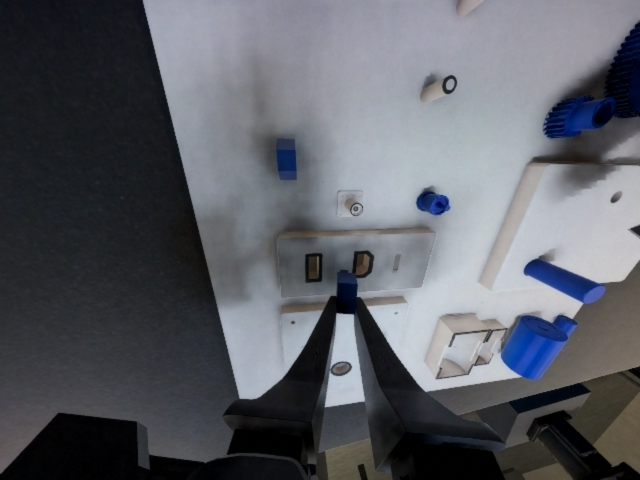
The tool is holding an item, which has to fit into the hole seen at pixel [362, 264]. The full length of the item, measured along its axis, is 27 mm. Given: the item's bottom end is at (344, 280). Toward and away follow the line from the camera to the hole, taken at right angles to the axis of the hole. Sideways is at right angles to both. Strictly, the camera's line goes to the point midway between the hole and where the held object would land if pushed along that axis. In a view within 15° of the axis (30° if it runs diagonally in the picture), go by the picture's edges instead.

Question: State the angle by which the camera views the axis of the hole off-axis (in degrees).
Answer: 37°
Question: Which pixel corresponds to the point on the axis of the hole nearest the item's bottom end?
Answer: (364, 266)
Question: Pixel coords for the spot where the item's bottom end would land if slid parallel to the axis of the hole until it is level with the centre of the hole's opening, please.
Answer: (343, 278)
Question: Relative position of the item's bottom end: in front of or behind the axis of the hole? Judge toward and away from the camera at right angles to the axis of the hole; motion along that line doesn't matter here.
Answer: Behind
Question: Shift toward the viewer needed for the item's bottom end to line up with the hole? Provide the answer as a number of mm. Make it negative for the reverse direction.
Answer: +2.5
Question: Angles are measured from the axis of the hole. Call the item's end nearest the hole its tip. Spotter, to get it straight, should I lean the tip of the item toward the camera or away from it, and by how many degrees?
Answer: Toward the camera, 15°
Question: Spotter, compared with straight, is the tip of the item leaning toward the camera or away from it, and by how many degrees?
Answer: Away from the camera, 15°
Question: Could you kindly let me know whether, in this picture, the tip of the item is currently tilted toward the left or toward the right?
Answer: The tip is tilted toward the right.
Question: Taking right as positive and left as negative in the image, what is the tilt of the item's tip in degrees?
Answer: 6°
